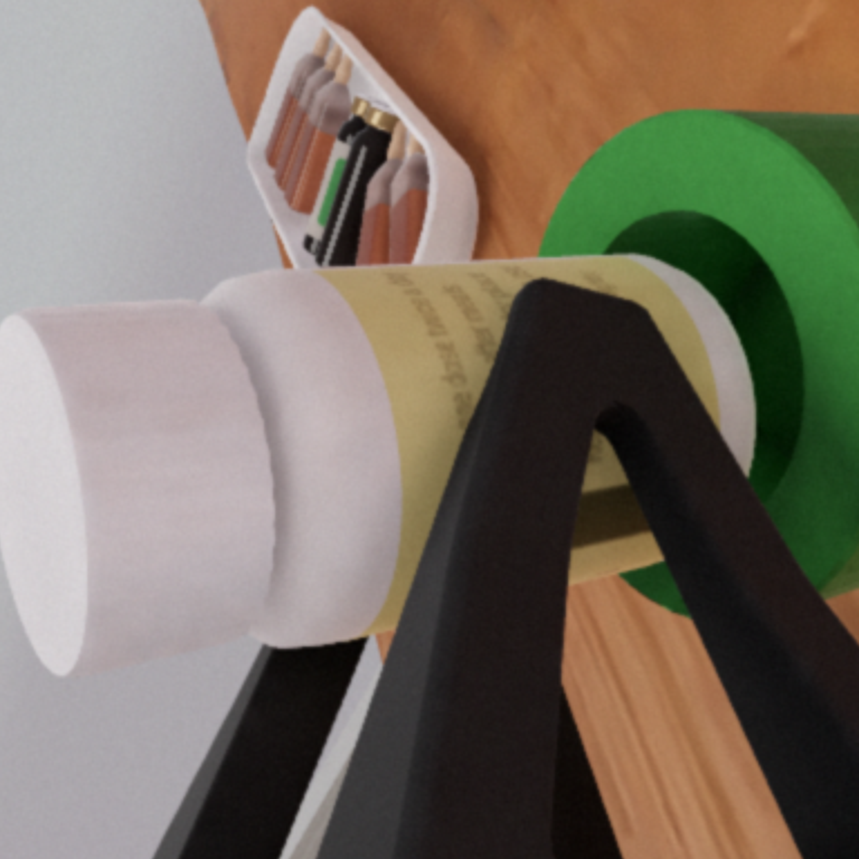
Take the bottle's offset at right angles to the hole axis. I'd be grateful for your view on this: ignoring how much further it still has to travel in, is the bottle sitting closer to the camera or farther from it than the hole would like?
farther
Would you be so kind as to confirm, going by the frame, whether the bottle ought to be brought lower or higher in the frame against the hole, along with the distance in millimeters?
Higher, 3.6 mm
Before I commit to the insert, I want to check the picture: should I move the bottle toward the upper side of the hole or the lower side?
Move it toward the upper side in the picture.
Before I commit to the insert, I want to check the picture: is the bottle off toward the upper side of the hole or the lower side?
It's off toward the lower side in the picture.
